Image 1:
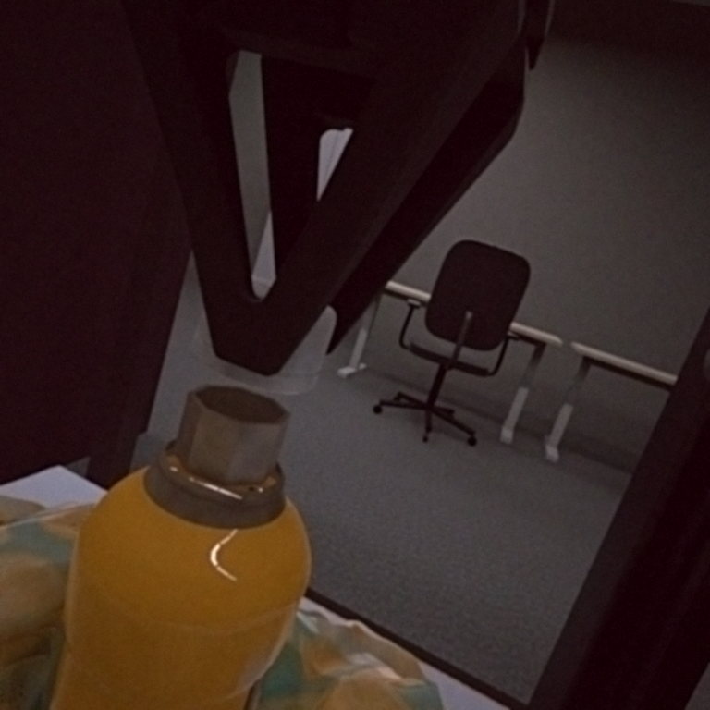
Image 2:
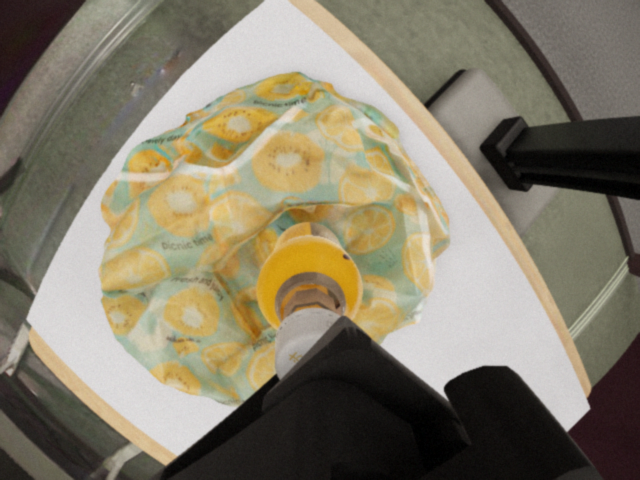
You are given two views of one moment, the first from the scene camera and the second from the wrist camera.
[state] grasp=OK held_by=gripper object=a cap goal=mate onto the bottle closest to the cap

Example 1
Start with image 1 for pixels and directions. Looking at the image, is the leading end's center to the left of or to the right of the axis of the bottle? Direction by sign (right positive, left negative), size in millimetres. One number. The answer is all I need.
1

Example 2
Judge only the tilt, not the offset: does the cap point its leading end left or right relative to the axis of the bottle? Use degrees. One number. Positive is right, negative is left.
-2.4

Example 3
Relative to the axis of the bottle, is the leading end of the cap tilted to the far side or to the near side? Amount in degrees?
Far side, 2.6°

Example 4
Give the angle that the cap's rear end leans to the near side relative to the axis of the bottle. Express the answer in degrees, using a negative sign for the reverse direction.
2.6
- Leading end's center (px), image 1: [254, 365]
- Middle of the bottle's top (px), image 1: [241, 403]
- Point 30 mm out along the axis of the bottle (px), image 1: [273, 288]
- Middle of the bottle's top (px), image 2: [311, 327]
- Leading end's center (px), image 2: [313, 340]
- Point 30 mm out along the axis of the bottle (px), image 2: [313, 366]
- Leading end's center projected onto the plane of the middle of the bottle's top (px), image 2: [312, 328]
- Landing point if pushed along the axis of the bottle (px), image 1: [243, 404]
